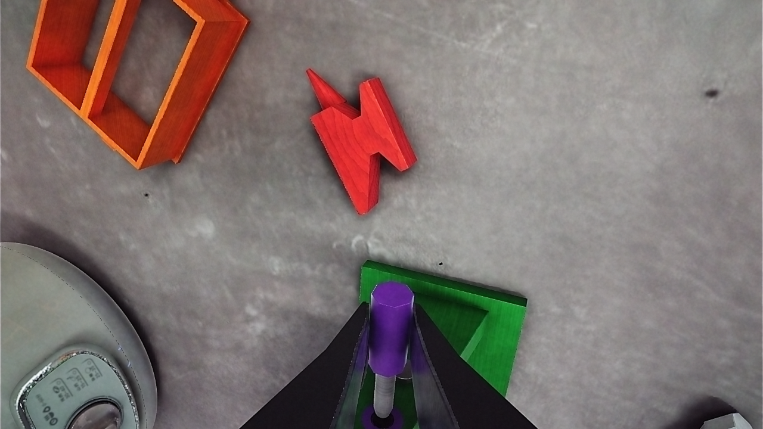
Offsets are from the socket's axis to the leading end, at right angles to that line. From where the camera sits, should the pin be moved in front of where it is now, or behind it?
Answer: behind
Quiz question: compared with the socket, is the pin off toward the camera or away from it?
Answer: Toward it
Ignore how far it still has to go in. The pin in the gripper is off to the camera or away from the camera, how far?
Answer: To the camera, 2.8 mm.
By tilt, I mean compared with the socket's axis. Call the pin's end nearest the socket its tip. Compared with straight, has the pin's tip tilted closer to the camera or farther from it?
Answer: Farther from the camera.
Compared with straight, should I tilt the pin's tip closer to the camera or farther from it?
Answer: Closer to the camera.
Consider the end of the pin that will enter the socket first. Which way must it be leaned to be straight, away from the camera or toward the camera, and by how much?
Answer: Toward the camera, 6°
